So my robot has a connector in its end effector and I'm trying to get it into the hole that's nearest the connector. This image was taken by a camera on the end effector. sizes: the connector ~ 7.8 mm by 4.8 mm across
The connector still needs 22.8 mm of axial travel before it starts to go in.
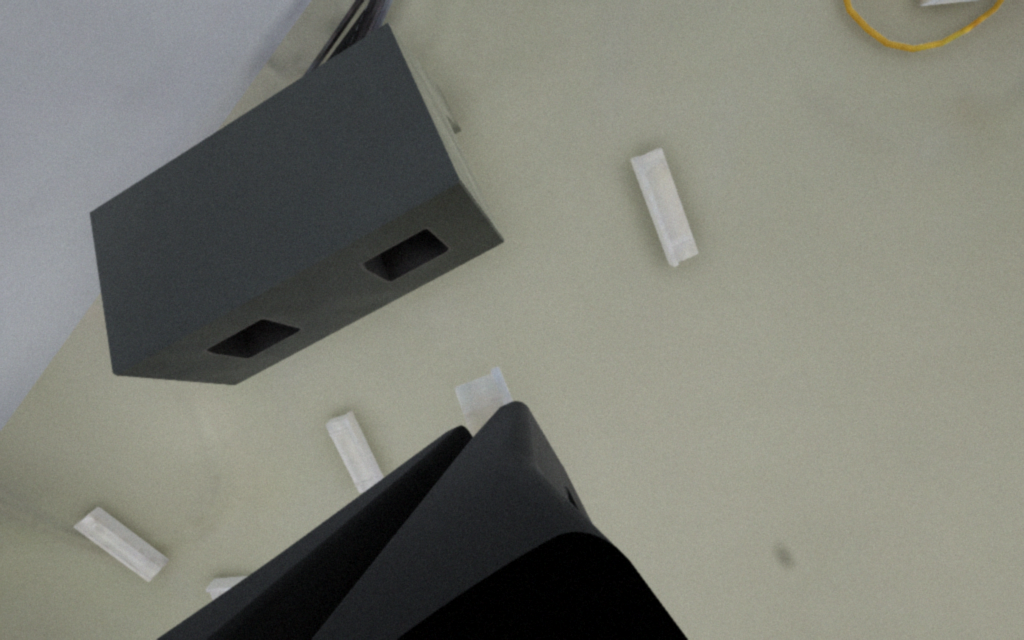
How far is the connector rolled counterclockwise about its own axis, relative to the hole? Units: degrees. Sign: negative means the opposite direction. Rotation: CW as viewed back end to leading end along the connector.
-18.7
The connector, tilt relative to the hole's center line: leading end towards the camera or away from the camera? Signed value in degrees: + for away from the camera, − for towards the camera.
1.8
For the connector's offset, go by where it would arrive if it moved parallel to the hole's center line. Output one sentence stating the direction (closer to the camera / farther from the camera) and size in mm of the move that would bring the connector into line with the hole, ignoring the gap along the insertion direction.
Move it 3.9 mm closer to the camera.
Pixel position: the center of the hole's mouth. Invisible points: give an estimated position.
(406, 257)
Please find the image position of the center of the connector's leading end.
(476, 378)
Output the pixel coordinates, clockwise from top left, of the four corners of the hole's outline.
(359, 265), (426, 228), (450, 249), (389, 282)
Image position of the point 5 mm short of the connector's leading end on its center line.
(487, 406)
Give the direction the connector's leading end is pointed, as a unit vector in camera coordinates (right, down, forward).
[-0.38, -0.87, 0.33]
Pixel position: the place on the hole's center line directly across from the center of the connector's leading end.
(454, 381)
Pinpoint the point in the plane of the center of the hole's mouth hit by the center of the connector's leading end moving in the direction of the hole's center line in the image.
(429, 260)
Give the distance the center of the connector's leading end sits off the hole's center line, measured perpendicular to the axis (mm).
5.1 mm
